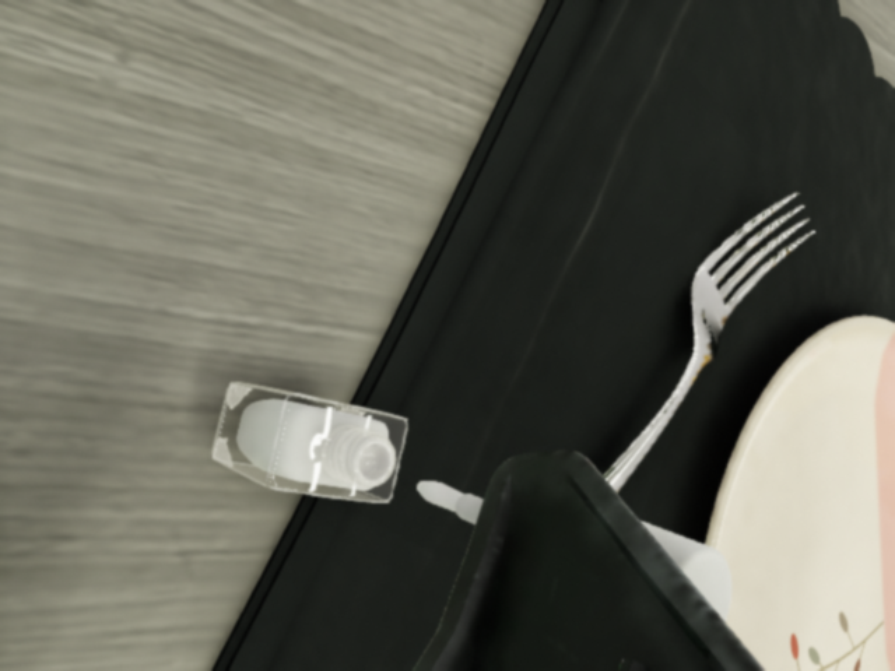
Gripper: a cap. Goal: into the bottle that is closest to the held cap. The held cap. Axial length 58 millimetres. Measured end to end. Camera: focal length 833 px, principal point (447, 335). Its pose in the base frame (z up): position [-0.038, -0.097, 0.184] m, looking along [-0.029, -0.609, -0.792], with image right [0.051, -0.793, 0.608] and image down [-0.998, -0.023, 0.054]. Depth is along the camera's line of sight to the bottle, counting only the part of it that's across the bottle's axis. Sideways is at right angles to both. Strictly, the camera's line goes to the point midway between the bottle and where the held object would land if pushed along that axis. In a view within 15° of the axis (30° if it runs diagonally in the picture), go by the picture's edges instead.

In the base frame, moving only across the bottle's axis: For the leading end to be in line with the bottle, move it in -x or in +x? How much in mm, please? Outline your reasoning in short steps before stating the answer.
Move down in the image ≈ -1.6 mm, along [-0.94, 0.33, 0.00]
Move away from the camera ≈ 3.3 mm, along [-0.33, -0.94, 0.00]
x: -1.6 × -0.94 + 3.3 × -0.33 = 0.4 mm
Answer: +x, 0.4 mm
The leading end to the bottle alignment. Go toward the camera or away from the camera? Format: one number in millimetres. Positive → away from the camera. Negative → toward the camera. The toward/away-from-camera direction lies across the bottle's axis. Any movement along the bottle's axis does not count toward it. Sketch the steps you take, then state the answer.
Leading end at (422, 486), bottle at (375, 461)
Gap along the axis ≈ 21.1 mm
Pushed straight in, it lands at (360, 465)
Its miss has a component of 13.7 px toward the camera
Scale that way ≈ 4.15 px/mm
Offset = 13.7 / 4.15 = 3.3 mm
Answer: +3.3
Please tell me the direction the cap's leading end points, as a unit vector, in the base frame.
[0.08, 0.03, -1.00]
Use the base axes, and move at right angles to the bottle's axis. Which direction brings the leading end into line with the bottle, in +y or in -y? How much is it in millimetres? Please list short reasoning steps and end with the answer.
Move down in the image ≈ -1.6 mm, along [-0.94, 0.33, 0.00]
Move away from the camera ≈ 3.3 mm, along [-0.33, -0.94, 0.00]
y: -1.6 × 0.33 + 3.3 × -0.94 = -3.6 mm
Answer: -y, 3.6 mm
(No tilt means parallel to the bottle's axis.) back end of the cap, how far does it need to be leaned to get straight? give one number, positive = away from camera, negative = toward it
-3°
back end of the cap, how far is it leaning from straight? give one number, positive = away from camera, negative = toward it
+3°
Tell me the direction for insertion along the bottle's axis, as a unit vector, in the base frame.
[0.00, 0.00, -1.00]
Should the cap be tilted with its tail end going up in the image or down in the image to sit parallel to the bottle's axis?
up
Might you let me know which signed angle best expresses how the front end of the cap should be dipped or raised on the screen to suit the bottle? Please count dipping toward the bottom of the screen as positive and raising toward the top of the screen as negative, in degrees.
+4°
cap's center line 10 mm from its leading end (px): (457, 502)
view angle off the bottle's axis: 35°
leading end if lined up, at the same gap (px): (438, 482)
